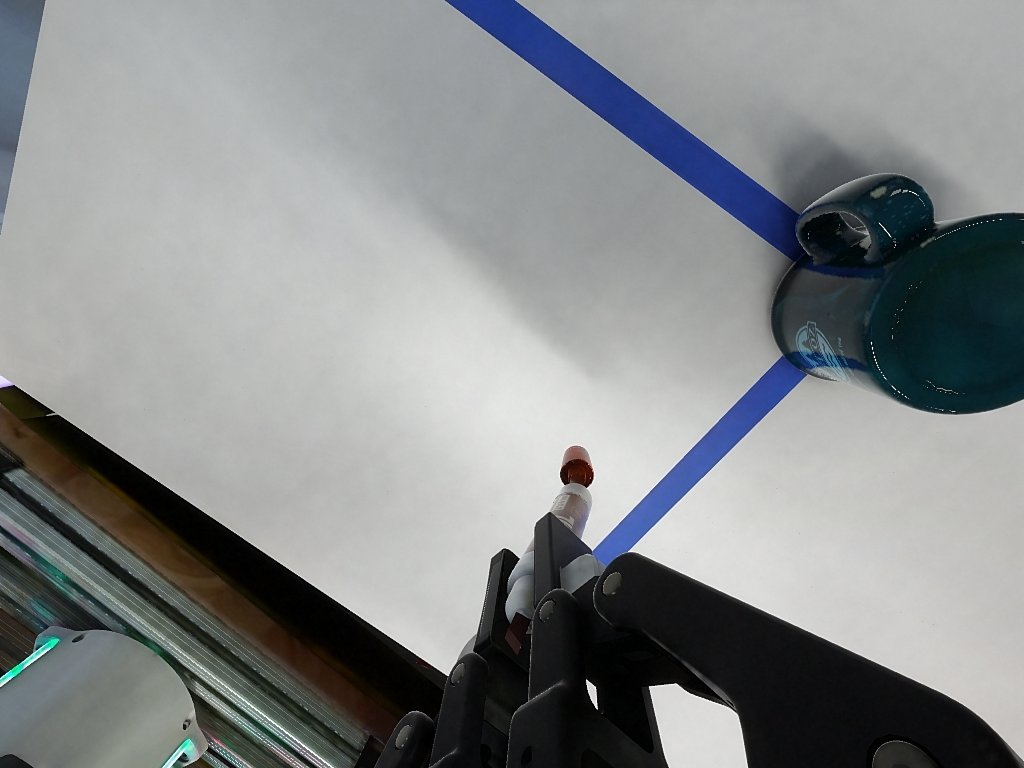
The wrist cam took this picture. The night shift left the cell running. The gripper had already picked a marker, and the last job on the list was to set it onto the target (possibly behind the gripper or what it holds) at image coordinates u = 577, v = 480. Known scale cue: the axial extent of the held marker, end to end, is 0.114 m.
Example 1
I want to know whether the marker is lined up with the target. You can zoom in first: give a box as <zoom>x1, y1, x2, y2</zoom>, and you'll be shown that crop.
<zoom>520, 460, 620, 560</zoom>
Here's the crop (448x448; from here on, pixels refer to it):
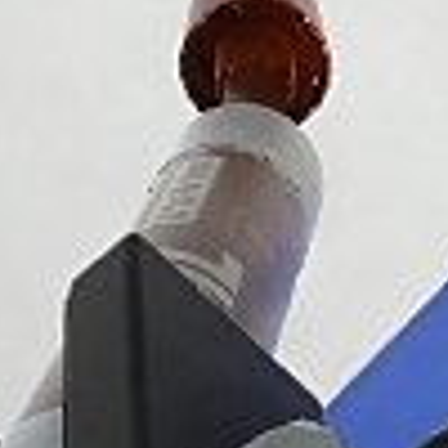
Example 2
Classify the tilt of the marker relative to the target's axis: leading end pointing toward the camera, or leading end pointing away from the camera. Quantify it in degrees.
Away, 14°
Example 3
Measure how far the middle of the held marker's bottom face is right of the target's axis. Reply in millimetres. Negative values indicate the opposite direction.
-1.2
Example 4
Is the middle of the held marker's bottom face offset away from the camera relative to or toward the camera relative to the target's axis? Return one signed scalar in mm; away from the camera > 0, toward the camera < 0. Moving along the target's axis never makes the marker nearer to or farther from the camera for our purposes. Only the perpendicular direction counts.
+8.4
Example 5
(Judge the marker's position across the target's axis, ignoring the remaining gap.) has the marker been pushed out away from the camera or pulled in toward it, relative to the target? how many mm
pushed out away from the camera, 8.4 mm
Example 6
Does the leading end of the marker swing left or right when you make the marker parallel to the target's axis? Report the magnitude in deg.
Left, 8°
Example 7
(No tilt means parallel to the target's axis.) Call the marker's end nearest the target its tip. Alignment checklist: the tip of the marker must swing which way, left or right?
left
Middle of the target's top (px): (255, 91)
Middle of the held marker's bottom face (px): (246, 178)
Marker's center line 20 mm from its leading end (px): (221, 237)
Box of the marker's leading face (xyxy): [170, 102, 324, 254]
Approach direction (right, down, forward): [0.15, -0.26, 0.95]
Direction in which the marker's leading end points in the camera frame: [0.29, -0.03, 0.96]
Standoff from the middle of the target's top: 5.1 mm
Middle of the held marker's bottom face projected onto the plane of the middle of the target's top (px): (246, 155)
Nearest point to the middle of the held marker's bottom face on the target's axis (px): (255, 113)
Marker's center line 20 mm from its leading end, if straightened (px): (248, 281)
